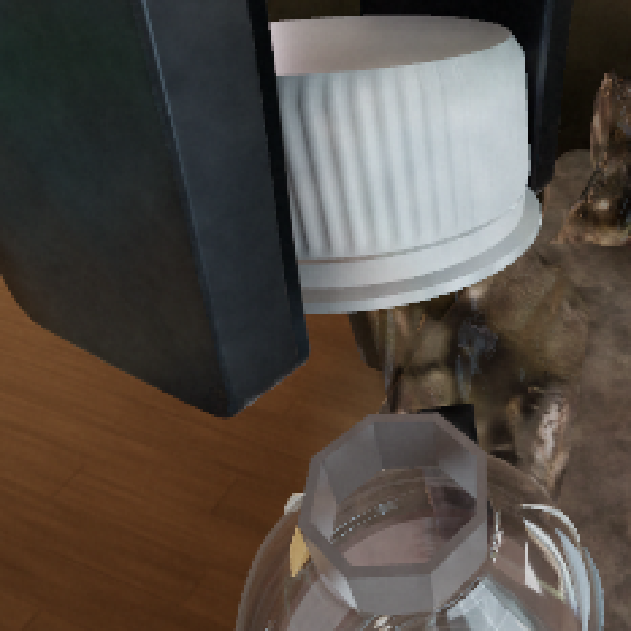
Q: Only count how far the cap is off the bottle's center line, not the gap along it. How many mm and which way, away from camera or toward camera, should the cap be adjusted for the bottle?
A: 4.4 mm toward the camera.
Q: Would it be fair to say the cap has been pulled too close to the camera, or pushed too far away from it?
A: pushed
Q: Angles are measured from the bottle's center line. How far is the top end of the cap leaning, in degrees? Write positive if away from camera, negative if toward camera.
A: +14°
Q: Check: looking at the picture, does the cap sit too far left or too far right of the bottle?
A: Too far right
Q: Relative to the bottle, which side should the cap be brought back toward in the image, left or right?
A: Left
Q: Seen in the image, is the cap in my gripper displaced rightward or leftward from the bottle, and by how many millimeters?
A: Rightward, 2.2 mm
